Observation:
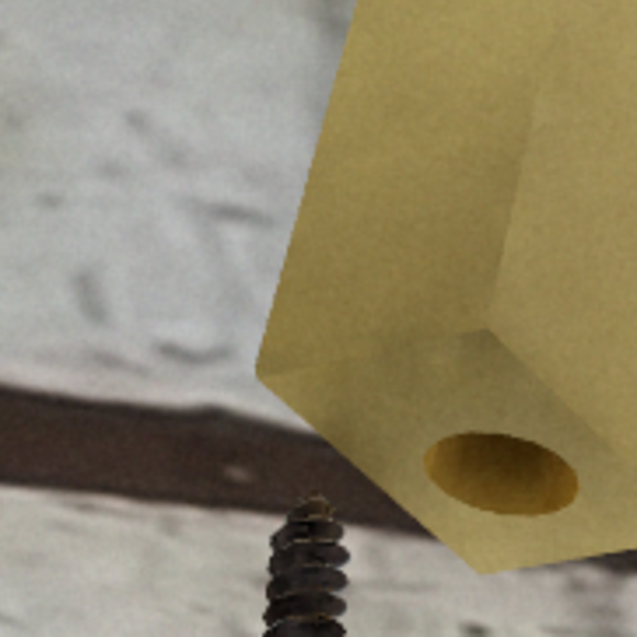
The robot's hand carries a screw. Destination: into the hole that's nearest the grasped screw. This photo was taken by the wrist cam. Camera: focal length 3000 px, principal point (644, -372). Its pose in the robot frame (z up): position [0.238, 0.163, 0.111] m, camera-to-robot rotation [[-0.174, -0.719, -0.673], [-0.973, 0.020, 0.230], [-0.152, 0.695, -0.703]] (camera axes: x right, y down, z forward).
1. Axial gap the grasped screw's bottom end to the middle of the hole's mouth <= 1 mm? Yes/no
yes
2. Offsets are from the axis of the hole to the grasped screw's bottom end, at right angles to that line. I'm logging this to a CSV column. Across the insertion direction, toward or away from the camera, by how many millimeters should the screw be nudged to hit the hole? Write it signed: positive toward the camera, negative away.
5.9
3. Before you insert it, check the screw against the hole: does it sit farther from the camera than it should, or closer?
Farther
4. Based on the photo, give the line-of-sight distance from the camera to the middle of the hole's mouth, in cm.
16.3 cm
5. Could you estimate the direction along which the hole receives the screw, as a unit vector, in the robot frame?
[0.00, 0.00, -1.00]
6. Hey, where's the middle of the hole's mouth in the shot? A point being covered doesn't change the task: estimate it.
(501, 475)
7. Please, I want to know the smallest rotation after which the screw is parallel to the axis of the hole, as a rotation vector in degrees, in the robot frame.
[-9, 2, 0]
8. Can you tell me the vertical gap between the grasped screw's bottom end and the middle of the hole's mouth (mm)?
0.4 mm
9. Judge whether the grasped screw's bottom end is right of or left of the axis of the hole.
left
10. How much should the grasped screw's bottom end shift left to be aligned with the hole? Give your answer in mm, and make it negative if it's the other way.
-9.6
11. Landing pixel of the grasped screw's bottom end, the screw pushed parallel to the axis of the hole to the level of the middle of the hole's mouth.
(312, 488)
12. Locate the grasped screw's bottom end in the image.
(311, 496)
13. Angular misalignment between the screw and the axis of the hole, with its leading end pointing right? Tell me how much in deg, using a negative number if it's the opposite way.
-9.3
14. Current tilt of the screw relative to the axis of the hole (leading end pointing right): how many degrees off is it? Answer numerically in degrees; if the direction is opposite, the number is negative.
-9.3
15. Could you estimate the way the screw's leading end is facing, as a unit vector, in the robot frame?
[0.03, 0.16, -0.99]
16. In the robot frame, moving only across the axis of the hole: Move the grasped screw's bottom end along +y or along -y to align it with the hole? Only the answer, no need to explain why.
-y
